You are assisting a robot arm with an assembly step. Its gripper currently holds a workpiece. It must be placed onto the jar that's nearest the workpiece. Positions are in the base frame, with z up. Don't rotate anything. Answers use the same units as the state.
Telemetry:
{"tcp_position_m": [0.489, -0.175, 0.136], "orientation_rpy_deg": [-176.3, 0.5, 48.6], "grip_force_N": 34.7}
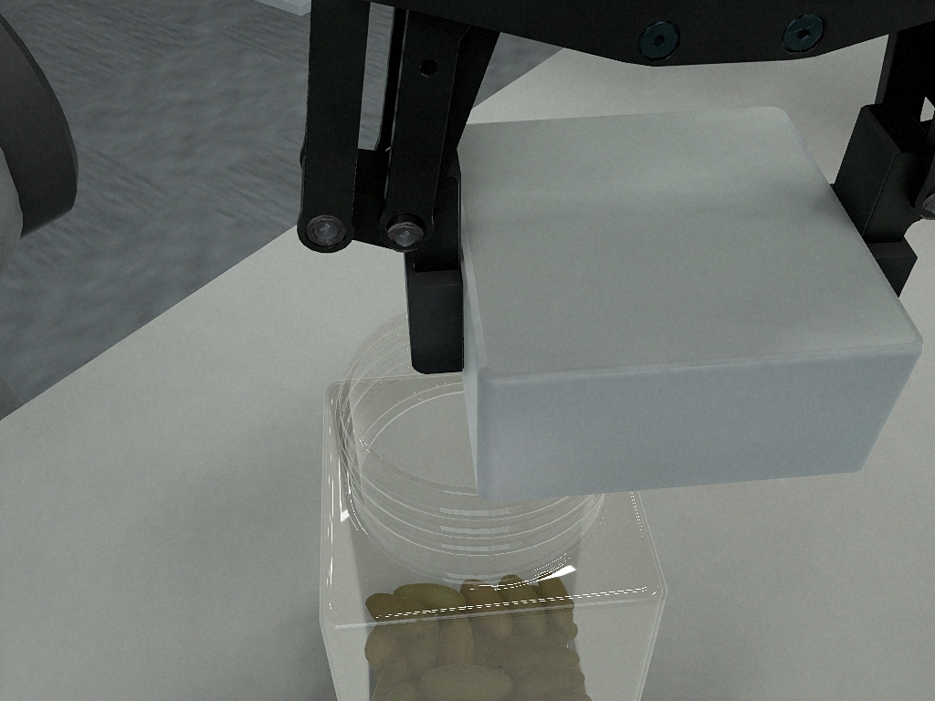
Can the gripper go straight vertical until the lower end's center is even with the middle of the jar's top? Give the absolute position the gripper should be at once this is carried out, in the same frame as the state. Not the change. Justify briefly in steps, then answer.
Now at [0.489, -0.175, 0.136]
Move by [0.000, 0.000, -0.004]
x: 0.489 + 0.000 = 0.489
y: -0.175 + 0.000 = -0.175
z: 0.136 - 0.004 = 0.132
=> [0.489, -0.175, 0.132]
